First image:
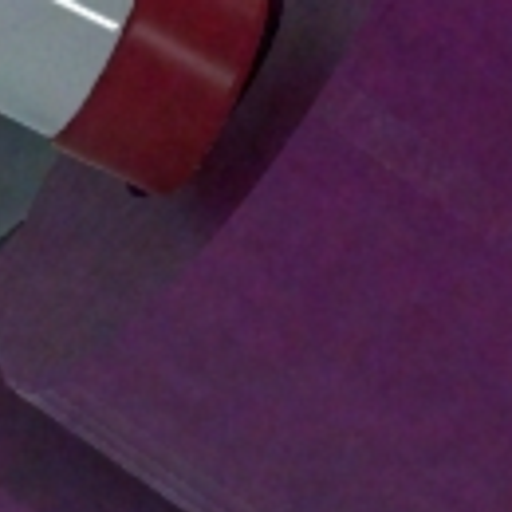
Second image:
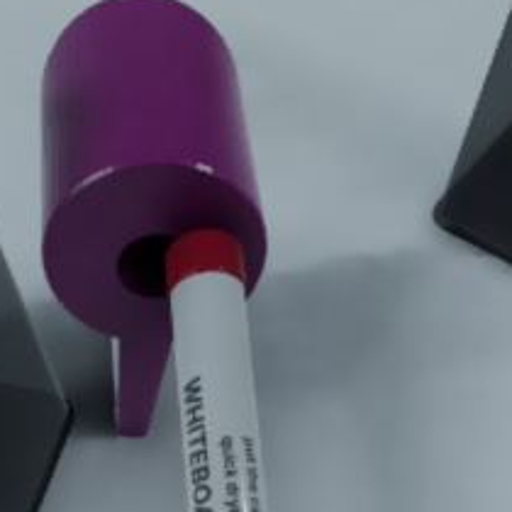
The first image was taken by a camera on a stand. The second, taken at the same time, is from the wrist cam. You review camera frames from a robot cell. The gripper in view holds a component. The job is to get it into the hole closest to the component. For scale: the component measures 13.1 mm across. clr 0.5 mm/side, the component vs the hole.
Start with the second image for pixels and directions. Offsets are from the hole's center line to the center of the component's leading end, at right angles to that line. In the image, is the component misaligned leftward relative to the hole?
No
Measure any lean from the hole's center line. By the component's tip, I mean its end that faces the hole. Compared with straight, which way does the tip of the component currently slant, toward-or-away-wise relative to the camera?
Toward the camera
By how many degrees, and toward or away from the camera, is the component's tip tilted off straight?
11 degrees, toward the camera.
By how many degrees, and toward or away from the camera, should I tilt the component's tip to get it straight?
11 degrees, away from the camera.
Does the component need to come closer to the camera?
No.
